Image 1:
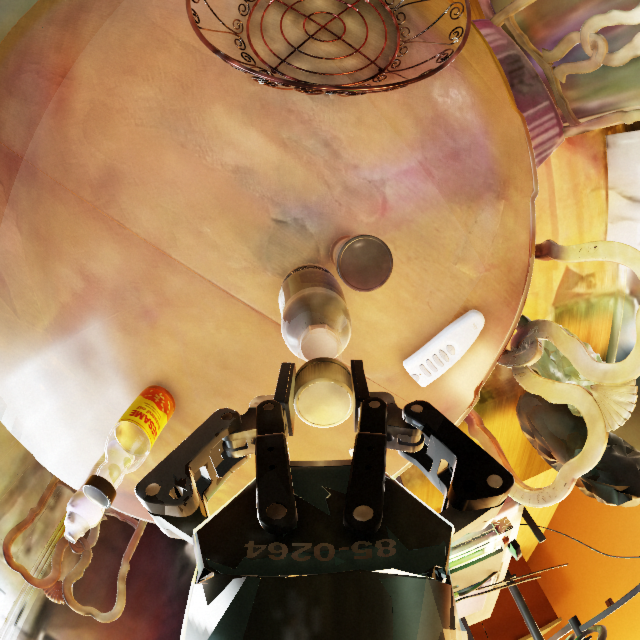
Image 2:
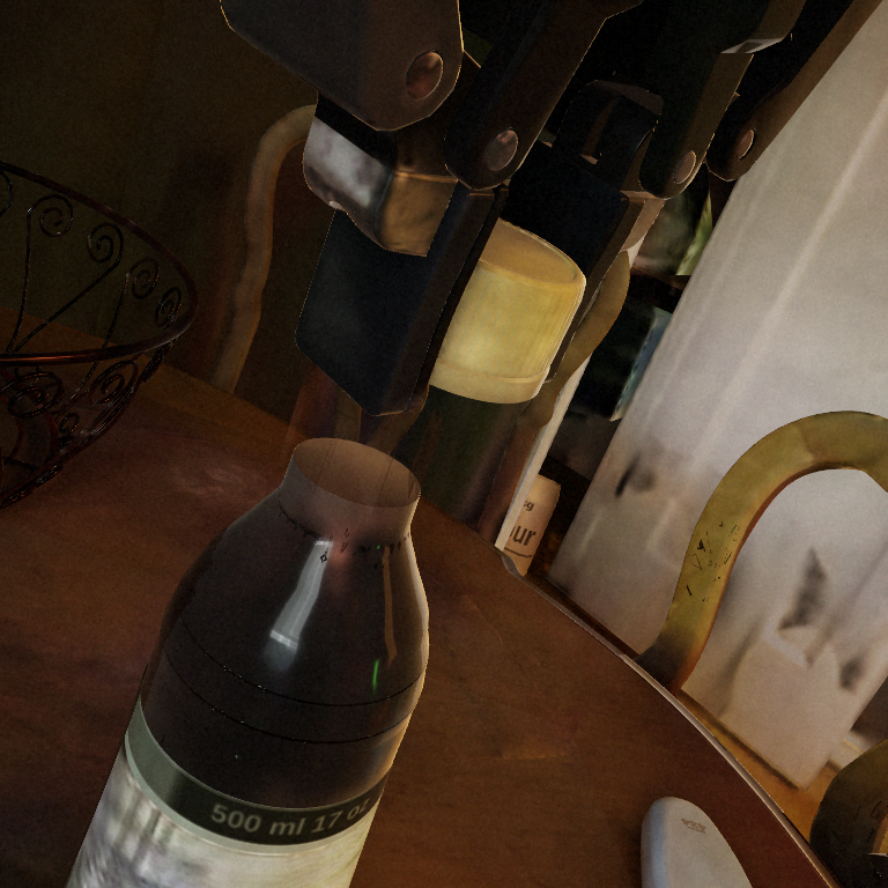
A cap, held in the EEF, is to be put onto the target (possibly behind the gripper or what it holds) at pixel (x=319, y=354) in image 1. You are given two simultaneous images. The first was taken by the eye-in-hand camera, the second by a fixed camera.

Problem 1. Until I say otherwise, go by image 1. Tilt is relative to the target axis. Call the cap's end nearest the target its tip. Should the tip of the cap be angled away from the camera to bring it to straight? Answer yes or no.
yes
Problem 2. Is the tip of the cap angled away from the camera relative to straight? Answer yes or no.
no
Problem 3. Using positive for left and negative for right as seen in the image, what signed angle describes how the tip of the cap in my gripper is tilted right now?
-3°
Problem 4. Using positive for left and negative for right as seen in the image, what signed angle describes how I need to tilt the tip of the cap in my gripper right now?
3°
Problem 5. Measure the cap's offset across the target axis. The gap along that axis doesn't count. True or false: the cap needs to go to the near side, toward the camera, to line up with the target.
True
